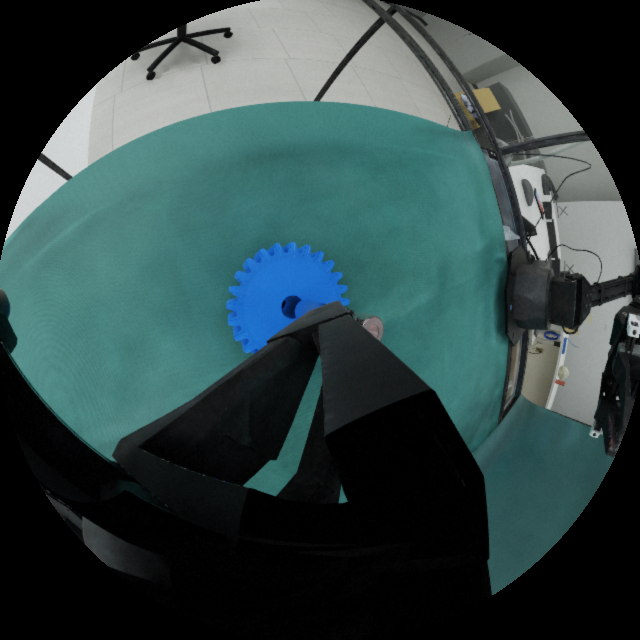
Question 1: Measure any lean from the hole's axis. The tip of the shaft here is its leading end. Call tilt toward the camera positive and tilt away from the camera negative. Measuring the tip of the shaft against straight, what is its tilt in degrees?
+9.3°
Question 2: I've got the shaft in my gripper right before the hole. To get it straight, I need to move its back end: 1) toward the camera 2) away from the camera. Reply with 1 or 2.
1
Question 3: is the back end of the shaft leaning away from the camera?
yes
